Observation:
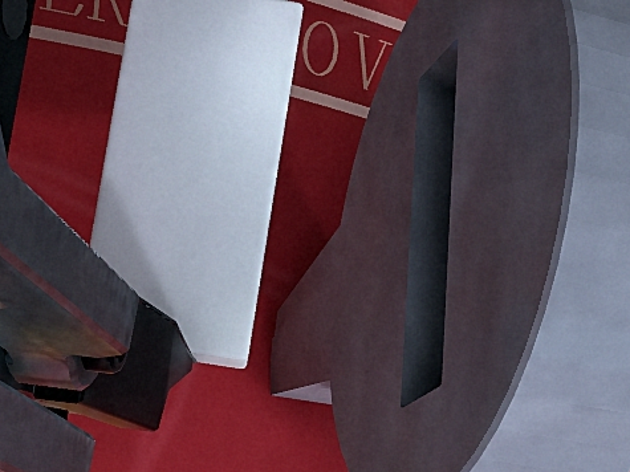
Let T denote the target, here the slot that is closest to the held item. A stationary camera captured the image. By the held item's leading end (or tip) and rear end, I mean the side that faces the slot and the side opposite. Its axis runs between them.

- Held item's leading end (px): (274, 188)
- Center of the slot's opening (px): (429, 222)
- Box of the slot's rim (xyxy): [400, 36, 458, 409]
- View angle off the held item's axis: 90°
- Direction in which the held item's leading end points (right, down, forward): [0.98, 0.16, 0.14]
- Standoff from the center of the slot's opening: 2.5 cm
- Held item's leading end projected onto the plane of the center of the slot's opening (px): (439, 223)

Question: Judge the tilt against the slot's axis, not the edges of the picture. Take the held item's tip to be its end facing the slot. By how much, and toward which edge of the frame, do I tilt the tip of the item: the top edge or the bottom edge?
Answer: 2° toward the bottom edge

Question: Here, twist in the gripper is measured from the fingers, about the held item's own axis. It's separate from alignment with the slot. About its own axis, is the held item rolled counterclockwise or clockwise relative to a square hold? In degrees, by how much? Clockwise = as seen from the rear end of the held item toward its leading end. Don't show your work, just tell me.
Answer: 0°

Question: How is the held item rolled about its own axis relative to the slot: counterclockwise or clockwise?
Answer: Clockwise

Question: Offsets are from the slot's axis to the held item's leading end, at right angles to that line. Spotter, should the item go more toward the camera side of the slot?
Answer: No

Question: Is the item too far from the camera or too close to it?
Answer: Too close to the camera, by 4 mm.

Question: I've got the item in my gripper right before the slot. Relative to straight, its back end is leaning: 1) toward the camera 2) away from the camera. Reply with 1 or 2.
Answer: 2
